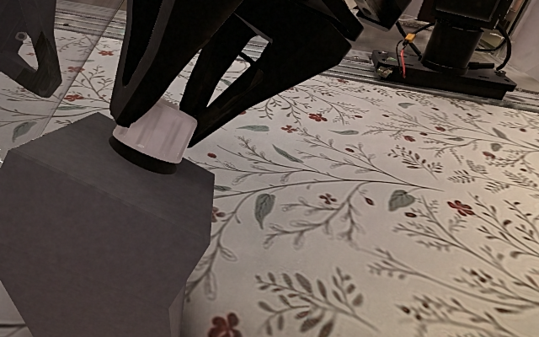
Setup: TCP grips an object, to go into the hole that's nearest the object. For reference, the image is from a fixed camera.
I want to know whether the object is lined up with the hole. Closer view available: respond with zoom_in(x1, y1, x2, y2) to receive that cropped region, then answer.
zoom_in(60, 60, 210, 210)
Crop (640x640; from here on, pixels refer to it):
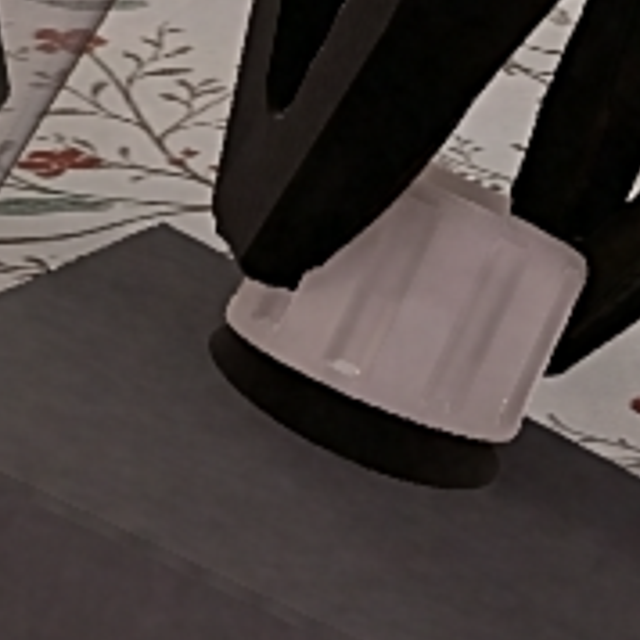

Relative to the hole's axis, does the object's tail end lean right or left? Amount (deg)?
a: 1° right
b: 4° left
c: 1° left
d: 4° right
b

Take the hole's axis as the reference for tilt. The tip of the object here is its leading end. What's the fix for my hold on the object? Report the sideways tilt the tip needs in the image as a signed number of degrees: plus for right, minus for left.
-4°

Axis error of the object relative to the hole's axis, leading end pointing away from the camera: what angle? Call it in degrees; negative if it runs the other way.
-9

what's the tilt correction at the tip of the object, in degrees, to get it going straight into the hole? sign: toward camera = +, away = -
-9°

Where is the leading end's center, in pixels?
x=376, y=375

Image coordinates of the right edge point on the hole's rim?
x=499, y=471

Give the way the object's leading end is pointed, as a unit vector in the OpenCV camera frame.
[-0.45, 0.89, 0.08]

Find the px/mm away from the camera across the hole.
3.6

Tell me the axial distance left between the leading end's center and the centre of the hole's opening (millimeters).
3 mm

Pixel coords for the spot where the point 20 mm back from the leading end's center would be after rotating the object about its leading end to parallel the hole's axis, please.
x=475, y=195

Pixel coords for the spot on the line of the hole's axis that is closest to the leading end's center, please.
x=377, y=375

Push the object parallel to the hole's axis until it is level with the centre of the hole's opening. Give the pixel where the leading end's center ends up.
x=360, y=403

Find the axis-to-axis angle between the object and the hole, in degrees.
9°
